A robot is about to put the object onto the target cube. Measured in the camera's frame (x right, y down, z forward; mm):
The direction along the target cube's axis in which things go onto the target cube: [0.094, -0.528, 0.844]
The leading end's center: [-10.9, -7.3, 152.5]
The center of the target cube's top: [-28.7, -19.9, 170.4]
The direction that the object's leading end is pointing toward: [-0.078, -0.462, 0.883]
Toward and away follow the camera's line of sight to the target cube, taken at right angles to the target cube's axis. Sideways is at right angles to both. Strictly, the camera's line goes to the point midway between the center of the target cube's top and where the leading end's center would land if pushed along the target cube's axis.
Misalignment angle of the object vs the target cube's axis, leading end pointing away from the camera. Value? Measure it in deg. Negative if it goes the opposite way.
+8
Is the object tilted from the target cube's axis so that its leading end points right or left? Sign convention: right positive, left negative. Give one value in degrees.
-7
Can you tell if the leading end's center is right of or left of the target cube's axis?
Right
